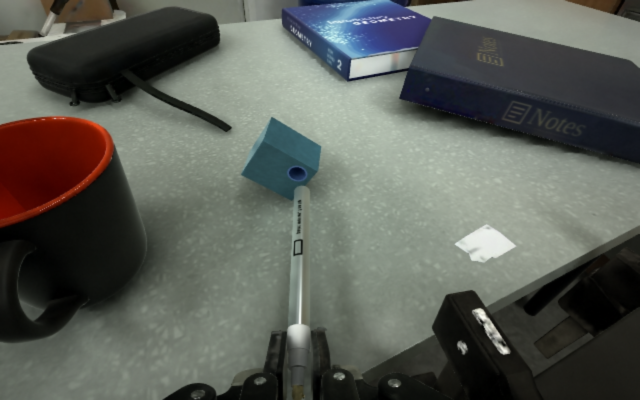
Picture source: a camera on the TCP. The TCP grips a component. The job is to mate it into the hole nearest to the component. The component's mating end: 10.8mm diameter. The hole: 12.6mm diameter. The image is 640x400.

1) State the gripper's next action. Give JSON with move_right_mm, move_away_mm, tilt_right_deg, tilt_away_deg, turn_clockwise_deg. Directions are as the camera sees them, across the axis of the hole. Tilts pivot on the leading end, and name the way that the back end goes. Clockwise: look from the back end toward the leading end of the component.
{"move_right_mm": -5.6, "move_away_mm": 3.4, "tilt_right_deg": -6, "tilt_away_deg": 1, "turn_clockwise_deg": 0}
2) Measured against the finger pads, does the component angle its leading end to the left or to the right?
right
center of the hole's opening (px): (297, 173)
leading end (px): (302, 190)
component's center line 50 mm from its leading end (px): (300, 247)
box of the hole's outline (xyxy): [289, 167, 305, 180]
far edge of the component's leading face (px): (301, 195)
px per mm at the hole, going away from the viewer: 1.0
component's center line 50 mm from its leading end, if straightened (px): (292, 247)
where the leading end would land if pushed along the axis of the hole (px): (305, 171)
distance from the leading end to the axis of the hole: 6.5 mm
